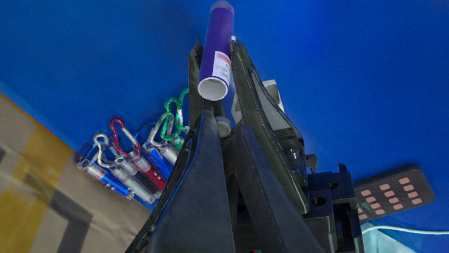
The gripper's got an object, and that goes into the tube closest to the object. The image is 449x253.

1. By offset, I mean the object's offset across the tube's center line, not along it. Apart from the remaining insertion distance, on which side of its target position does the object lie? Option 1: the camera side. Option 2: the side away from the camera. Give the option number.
2
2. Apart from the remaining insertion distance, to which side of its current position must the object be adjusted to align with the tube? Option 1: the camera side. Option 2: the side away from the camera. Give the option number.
1
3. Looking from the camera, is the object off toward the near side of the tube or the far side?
Far side
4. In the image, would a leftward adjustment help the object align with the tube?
Yes
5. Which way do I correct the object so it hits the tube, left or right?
left
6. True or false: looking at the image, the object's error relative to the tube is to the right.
True
